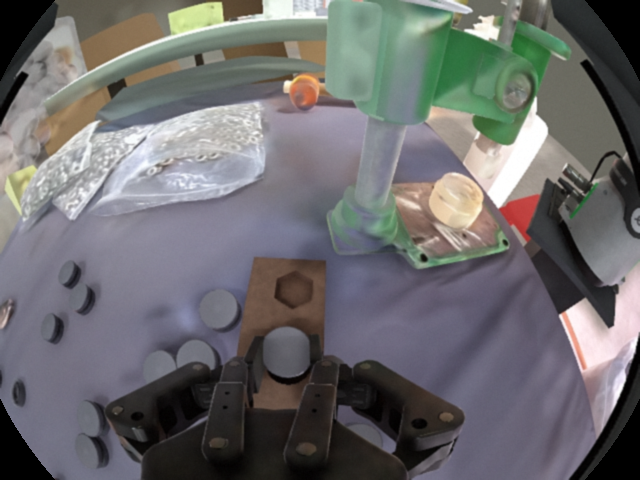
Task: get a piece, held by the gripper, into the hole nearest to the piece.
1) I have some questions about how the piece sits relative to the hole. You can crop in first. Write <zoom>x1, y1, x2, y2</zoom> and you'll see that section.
<zoom>240, 310, 340, 410</zoom>
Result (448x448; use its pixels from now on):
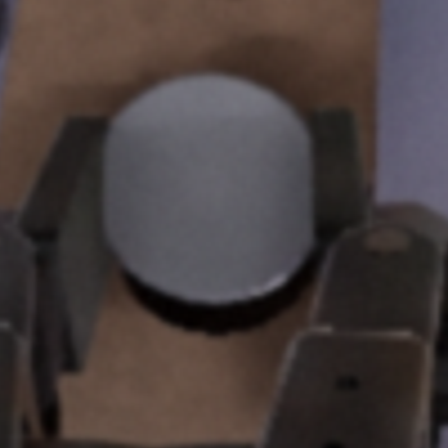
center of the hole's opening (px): [214, 228]
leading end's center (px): [218, 197]
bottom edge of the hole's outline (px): [210, 334]
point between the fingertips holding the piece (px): [212, 172]
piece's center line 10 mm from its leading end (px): [211, 190]
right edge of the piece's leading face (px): [326, 200]
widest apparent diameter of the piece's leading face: 214 px
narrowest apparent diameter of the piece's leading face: 205 px
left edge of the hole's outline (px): [105, 221]
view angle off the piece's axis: 8°

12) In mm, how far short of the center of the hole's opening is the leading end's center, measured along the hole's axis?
Unclear from nearly end-on: roughly 0 to 17 mm. A look from the side would help.
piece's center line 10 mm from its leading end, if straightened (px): [212, 185]

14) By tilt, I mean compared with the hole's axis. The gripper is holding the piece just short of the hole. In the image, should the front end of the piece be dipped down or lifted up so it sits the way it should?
down

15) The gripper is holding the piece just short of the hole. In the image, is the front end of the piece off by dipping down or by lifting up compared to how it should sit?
up

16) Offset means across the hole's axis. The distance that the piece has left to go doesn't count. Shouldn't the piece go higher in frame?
No
